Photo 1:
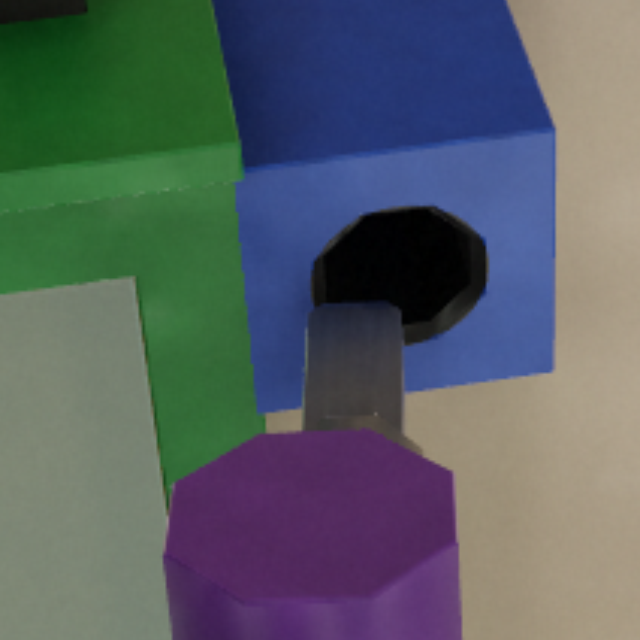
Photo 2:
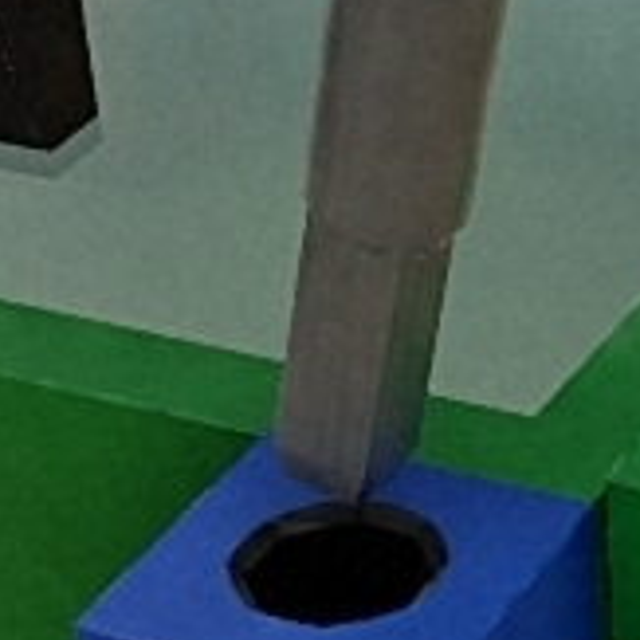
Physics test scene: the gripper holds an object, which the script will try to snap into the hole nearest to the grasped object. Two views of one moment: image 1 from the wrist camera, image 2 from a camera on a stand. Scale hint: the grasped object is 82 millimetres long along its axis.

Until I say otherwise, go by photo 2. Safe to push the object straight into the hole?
Not yet. Tilt the object's back end 13 degrees left, pivoting on its leading end. Shift the object 5 mm toward the camera. Then slide it straight in.

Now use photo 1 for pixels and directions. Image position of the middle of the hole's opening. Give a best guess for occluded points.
[400, 278]

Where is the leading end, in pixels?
[356, 331]

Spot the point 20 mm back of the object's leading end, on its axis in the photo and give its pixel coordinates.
[355, 462]

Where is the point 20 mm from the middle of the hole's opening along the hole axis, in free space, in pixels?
[442, 433]

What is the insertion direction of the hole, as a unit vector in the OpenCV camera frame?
[-0.16, -0.61, 0.77]

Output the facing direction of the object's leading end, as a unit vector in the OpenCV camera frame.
[0.00, -0.48, 0.88]

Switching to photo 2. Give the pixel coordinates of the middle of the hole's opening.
[338, 561]

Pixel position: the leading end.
[340, 478]

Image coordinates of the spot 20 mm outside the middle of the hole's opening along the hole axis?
[311, 319]

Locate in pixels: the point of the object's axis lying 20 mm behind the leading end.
[380, 228]

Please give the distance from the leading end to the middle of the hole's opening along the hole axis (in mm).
4 mm

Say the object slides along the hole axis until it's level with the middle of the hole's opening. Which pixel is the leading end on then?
[344, 522]

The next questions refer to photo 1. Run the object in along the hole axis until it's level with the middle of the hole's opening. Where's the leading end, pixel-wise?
[349, 302]
